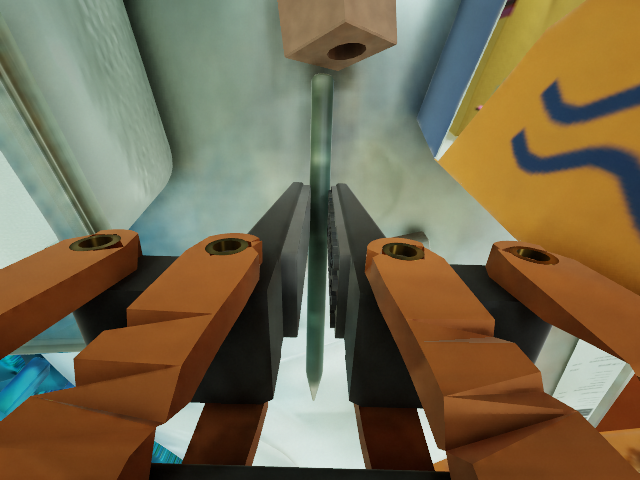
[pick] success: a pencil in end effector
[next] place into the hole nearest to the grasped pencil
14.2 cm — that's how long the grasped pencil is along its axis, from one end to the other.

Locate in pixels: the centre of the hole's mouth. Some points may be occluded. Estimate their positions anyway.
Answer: (346, 52)
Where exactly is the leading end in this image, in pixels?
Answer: (322, 76)
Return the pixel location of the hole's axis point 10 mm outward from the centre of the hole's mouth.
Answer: (349, 85)
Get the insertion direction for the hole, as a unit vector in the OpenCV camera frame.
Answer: [-0.11, -0.96, -0.25]
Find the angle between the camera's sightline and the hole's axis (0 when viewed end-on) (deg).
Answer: 70 degrees
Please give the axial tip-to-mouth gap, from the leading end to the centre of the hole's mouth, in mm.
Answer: 3.8 mm
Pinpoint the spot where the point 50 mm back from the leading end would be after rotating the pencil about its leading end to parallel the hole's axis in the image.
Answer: (336, 211)
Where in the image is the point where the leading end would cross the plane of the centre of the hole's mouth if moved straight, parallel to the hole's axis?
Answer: (321, 65)
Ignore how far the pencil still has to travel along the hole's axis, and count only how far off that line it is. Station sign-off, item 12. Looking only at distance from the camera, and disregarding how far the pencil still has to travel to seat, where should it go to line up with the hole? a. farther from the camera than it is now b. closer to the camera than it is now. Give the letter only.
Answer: b
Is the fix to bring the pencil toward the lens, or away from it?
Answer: Toward the lens, 8.0 mm.
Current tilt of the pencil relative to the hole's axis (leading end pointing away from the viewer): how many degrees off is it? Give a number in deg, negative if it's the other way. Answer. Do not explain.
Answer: 2
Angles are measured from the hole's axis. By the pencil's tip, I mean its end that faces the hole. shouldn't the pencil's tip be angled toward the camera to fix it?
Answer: yes
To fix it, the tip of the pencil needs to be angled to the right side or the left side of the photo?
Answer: It needs to be angled to the left side.
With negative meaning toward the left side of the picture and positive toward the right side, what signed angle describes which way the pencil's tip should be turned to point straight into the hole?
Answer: -8°
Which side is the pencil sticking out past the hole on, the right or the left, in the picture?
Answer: left
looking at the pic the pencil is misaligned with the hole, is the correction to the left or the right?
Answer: to the right
